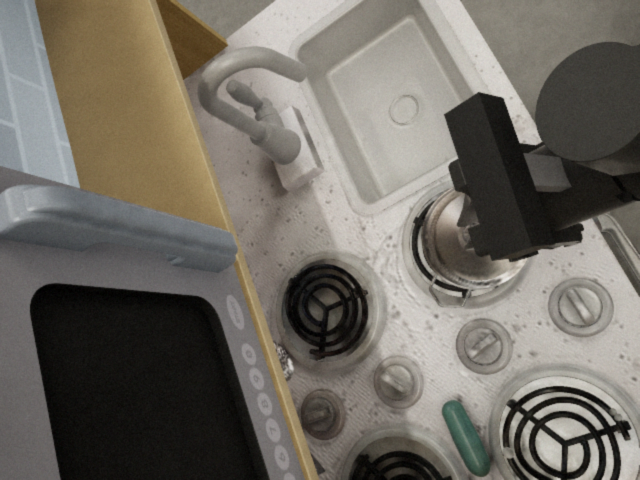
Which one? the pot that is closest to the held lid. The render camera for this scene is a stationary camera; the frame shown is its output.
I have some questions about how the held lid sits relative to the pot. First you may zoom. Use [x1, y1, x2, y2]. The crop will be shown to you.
[360, 140, 560, 340]
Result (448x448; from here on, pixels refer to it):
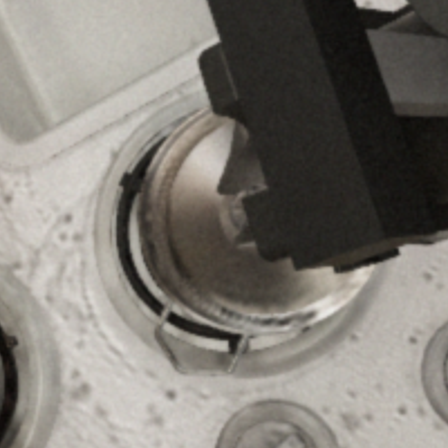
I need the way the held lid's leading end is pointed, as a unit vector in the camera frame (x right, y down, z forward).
[0.51, 0.08, 0.86]
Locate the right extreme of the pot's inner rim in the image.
(385, 200)
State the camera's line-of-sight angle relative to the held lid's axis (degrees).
15°
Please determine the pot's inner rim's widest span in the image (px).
244 px
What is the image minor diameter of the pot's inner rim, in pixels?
232 px
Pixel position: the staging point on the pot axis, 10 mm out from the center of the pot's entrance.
(252, 207)
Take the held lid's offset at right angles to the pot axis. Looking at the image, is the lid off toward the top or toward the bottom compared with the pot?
It's off toward the bottom of the image.
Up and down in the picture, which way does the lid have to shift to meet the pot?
Up
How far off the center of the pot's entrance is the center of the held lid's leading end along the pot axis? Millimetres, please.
Hard to tell when looking along the axis: roughly 0 to 25 mm. A look from the side would help.
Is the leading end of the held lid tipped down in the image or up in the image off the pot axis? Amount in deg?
up, 4°
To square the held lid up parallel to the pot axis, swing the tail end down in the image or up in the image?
up
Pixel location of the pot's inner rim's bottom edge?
(263, 330)
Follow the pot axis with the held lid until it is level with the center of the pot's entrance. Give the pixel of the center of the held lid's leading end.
(267, 216)
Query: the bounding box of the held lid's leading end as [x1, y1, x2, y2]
[152, 98, 388, 331]
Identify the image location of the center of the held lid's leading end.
(264, 214)
